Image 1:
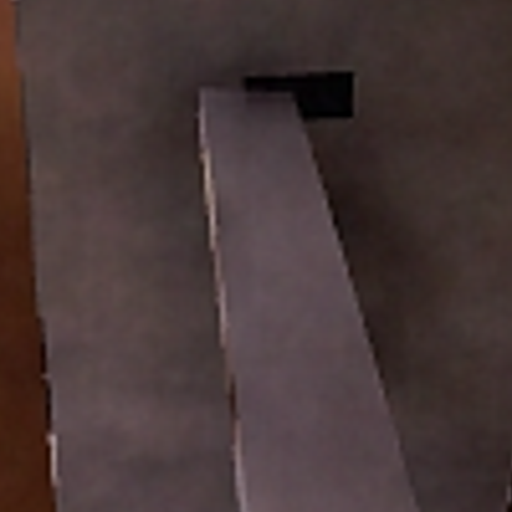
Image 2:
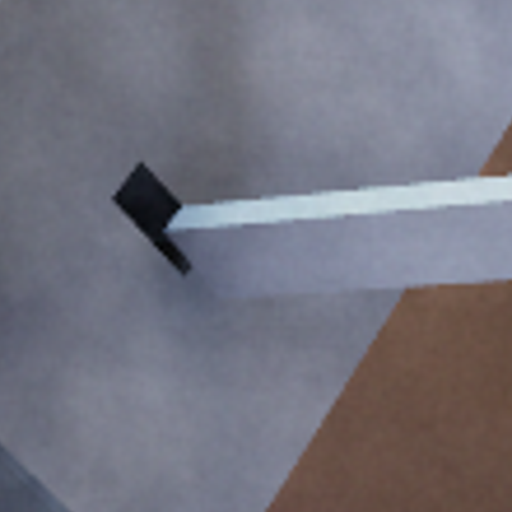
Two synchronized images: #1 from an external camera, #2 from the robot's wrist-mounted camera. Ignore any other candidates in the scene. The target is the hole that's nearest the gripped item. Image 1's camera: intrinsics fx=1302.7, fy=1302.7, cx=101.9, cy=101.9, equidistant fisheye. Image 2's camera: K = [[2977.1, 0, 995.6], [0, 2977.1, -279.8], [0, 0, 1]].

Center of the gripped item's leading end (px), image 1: (245, 104)
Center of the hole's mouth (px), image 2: (162, 219)
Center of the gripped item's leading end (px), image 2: (201, 253)
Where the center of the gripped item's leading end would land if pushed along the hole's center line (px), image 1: (245, 103)
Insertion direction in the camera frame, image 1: [0.03, -0.37, 0.93]
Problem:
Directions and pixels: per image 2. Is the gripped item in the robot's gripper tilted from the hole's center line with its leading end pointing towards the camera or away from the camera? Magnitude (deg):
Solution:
Away, 1°
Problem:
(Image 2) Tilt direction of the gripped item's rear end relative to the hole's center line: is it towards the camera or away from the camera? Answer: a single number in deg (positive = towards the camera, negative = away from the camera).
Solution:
1
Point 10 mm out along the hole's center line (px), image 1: (317, 160)
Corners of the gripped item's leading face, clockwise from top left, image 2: (182, 207), (238, 275), (220, 298), (163, 230)
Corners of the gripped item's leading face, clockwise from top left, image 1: (199, 89), (292, 90), (290, 119), (198, 118)
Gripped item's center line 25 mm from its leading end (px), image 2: (479, 230)
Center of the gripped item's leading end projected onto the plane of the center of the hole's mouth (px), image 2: (199, 253)
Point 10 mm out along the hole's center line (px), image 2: (269, 207)
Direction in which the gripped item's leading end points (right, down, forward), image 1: [0.03, -0.35, 0.94]
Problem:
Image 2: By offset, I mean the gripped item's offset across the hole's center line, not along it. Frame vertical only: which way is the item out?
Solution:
Toward the bottom
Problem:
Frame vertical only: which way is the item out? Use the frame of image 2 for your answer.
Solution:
Toward the bottom
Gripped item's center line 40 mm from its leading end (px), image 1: (321, 484)
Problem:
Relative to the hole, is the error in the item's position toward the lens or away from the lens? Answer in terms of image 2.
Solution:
Away from the lens
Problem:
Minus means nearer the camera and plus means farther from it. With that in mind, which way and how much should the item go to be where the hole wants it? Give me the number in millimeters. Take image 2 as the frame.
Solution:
-3 mm
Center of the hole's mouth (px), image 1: (298, 97)
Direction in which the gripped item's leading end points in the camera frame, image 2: [-0.79, 0.16, 0.59]
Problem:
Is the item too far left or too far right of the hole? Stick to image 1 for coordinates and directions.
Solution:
left
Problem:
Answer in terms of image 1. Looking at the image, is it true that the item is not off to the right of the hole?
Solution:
Yes
